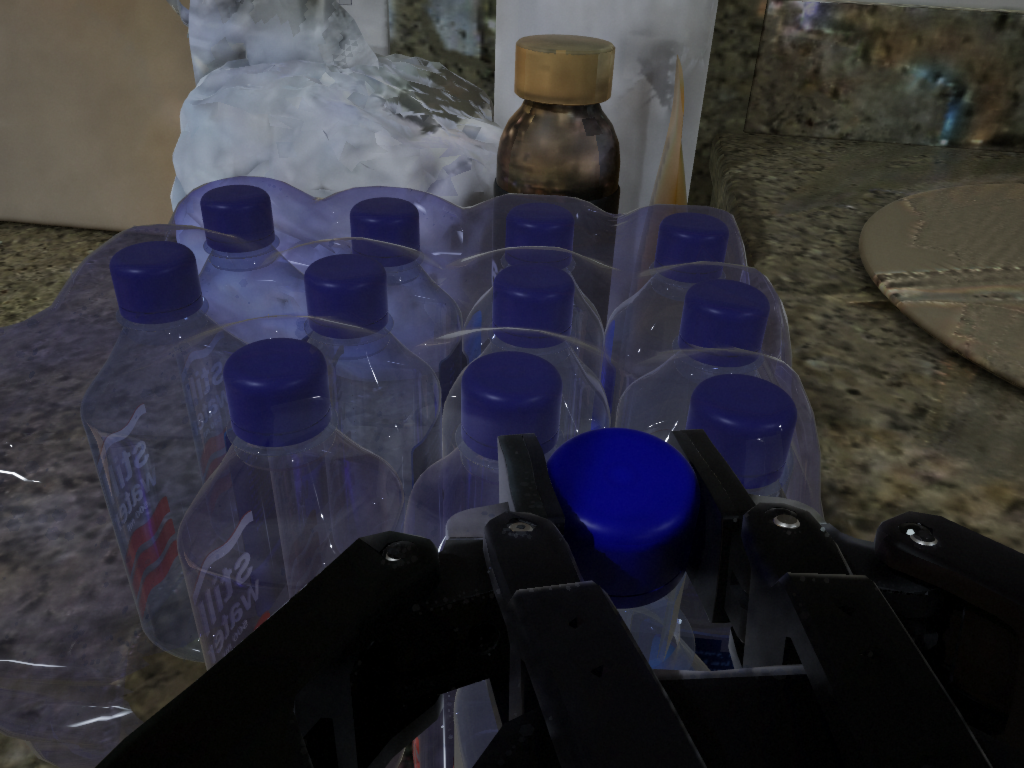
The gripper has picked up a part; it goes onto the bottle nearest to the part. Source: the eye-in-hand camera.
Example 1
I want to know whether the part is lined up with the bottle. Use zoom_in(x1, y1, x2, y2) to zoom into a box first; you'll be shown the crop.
zoom_in(480, 310, 790, 620)
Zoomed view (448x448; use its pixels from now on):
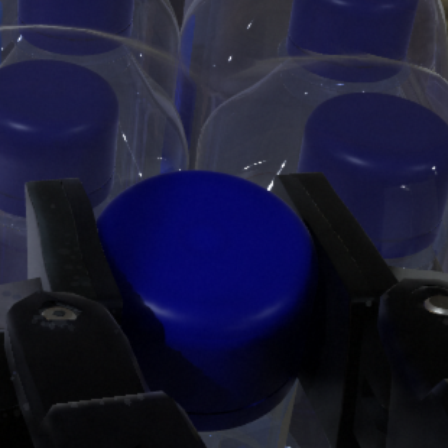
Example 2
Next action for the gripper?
Swing the part's tail end 9.3° away from the viewer, pivoting on its leading end. Move the part 3.3 mm to the right. Then push it straight on.
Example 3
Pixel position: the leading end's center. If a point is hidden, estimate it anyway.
(192, 341)
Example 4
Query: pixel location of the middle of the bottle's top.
(212, 374)
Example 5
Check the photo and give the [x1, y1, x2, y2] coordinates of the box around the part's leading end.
[85, 261, 301, 433]
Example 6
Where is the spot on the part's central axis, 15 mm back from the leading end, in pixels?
(200, 267)
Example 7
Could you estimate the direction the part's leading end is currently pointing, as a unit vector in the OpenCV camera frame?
[0.01, 0.76, 0.65]
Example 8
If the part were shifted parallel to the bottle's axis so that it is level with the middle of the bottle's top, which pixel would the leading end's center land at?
(188, 372)
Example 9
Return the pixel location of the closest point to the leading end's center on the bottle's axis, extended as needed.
(216, 343)
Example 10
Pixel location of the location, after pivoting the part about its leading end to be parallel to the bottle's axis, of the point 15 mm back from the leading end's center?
(204, 255)
